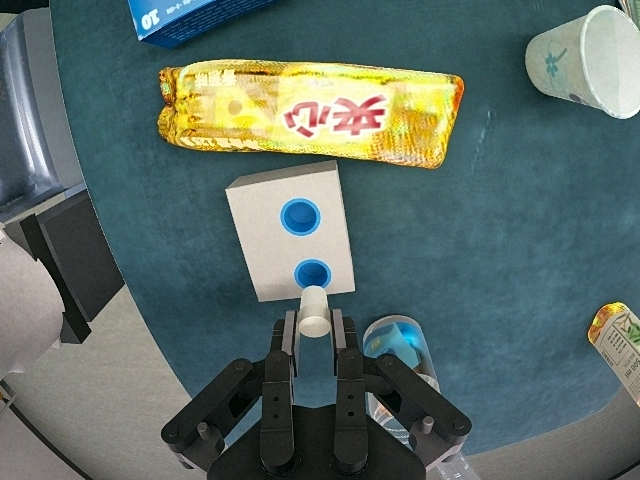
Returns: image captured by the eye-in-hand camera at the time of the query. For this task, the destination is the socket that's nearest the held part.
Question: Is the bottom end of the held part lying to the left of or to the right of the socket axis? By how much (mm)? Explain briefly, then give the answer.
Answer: Leading end at (313, 293), socket at (312, 275)
Gap along the axis ≈ 26.3 mm
Pushed straight in, it lands at (315, 273)
Its miss has a component of 3.0 px to the right
Scale that way ≈ 1.33 px/mm
Offset = 3.0 / 1.33 = 2.3 mm
=> right, 2.3 mm
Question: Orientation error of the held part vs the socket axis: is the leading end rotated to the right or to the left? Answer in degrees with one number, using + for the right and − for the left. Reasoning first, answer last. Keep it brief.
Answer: Leading end at (313, 293)
30 mm back along its center line: (314, 328)
If it were straight, that would be at (311, 321)
The difference has a component of 4.3 px to the right
At about 1.65 px/mm, that's 4.3 / 1.65 = 2.6 mm
Its back end leans asin(2.6 / 30) = 5° that way, so its leading end points to the left
=> -5
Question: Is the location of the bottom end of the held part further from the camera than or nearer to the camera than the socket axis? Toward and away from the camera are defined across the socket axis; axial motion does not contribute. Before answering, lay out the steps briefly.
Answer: Leading end at (313, 293), socket at (312, 275)
Gap along the axis ≈ 26.3 mm
Pushed straight in, it lands at (315, 273)
Its miss has a component of 2.2 px nearer to the camera
Scale that way ≈ 1.13 px/mm
Offset = 2.2 / 1.13 = 1.9 mm
=> nearer
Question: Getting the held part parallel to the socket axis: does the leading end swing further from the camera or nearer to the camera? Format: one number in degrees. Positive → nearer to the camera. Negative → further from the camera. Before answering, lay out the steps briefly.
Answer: If it were straight, the held part would be seen about 35° from end-on
It's seen about 45° from end-on
Its back end leans 45 - 35 = 10° further from the camera, so its leading end points nearer to the camera
=> -10
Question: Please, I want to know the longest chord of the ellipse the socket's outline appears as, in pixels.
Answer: 30 px
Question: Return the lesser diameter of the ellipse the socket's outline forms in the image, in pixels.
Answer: 25 px
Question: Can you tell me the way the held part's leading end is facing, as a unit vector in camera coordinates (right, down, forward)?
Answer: [-0.03, -0.58, 0.81]
